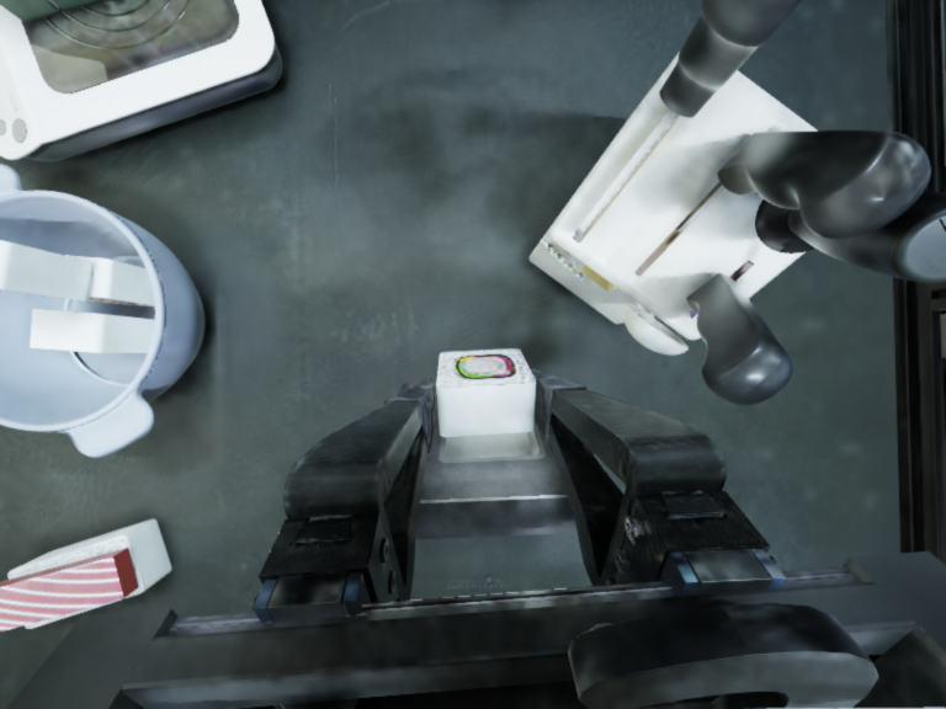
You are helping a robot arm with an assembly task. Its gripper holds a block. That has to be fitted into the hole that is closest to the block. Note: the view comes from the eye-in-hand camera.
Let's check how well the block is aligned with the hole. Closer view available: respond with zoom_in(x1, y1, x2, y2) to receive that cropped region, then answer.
zoom_in(400, 310, 600, 510)
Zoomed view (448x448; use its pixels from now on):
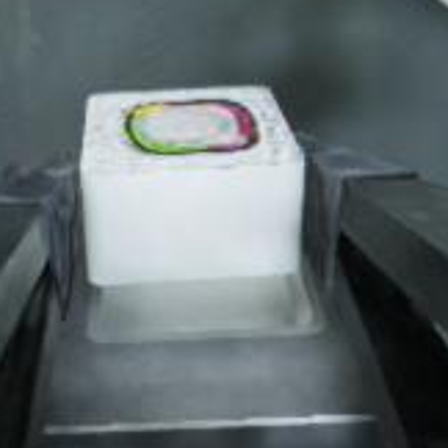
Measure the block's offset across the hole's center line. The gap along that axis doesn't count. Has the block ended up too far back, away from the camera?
No
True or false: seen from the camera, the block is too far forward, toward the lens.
True
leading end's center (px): (186, 225)
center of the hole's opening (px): (200, 264)
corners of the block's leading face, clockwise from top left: (91, 183), (264, 174), (304, 276), (88, 289)
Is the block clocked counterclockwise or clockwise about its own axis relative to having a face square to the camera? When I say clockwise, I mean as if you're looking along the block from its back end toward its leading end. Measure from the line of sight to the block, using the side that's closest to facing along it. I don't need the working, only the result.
counterclockwise
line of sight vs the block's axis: 57.8°
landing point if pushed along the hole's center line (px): (187, 269)
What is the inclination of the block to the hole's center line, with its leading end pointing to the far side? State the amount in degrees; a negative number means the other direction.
-1.4
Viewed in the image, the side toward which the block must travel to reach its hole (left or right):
Right
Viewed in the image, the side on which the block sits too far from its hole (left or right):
Left
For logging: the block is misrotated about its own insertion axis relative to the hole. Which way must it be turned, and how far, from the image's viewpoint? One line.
clockwise 2.4 degrees
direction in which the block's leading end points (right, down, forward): [0.02, 0.92, 0.39]
